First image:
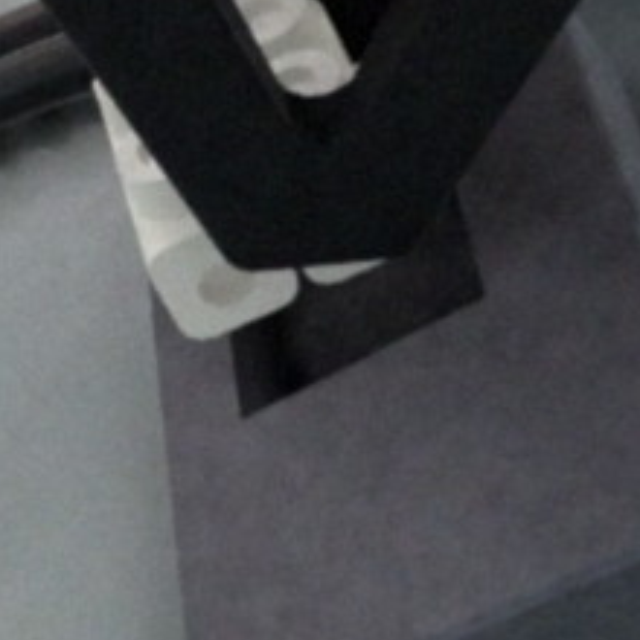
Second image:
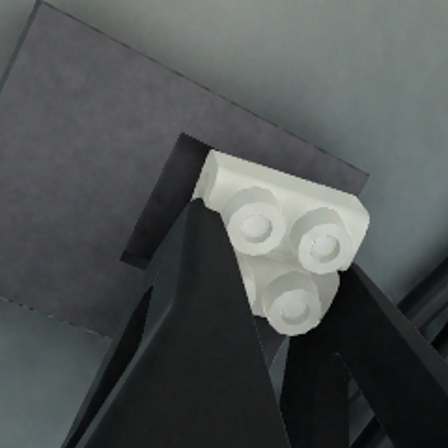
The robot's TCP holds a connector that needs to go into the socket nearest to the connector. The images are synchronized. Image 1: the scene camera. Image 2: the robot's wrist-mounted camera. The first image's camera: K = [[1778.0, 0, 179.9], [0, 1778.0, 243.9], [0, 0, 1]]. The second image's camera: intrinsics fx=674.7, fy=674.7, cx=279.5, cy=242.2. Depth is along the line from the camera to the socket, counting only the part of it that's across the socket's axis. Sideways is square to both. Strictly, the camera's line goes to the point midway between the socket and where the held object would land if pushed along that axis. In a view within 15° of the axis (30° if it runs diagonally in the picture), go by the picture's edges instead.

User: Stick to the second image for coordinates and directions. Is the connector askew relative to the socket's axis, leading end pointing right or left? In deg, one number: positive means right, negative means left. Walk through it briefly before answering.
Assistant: Leading end at (259, 227)
10 mm back along its center line: (270, 257)
If it were straight, that would be at (275, 242)
The difference has a component of 3.9 px left
At about 6.73 px/mm, that's 3.9 / 6.73 = 0.6 mm
Its rear end leans asin(0.6 / 10) = 3° that way, so its leading end points right
Final answer: +3

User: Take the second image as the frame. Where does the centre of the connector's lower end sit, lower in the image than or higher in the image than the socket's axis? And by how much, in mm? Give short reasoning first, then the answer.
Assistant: Leading end at (259, 227), socket at (221, 229)
Gap along the axis ≈ 3.4 mm
Pushed straight in, it lands at (254, 223)
Its miss has a component of 4.1 px up in the image
Scale that way ≈ 6.05 px/mm
Offset = 4.1 / 6.05 = 0.7 mm
Final answer: 0.7 mm higher

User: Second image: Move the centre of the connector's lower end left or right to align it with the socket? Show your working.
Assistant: Leading end at (259, 227), socket at (221, 229)
Gap along the axis ≈ 3.4 mm
Pushed straight in, it lands at (254, 223)
Its miss has a component of 33.2 px right
Scale that way ≈ 6.09 px/mm
Offset = 33.2 / 6.09 = 5.5 mm
Final answer: Left

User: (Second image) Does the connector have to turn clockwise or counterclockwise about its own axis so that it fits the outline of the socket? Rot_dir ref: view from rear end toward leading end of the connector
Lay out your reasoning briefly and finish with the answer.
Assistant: Across its leading end, its midline runs from (188, 207) to (325, 246)
Matched to the socket, that would run from (192, 197) to (320, 255)
So it's rolled about 8° counterclockwise
Final answer: Clockwise

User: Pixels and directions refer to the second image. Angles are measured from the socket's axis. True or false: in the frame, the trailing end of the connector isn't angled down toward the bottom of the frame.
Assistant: False
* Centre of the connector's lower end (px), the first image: (275, 203)
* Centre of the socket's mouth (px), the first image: (335, 246)
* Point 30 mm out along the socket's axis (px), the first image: (120, 21)
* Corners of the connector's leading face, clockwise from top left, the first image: (140, 170), (349, 74), (429, 240), (193, 346)
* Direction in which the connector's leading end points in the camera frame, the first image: [0.38, 0.67, 0.64]
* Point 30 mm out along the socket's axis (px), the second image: (265, 283)
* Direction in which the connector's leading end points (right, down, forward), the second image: [-0.19, -0.45, 0.87]
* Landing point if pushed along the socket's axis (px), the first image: (296, 225)
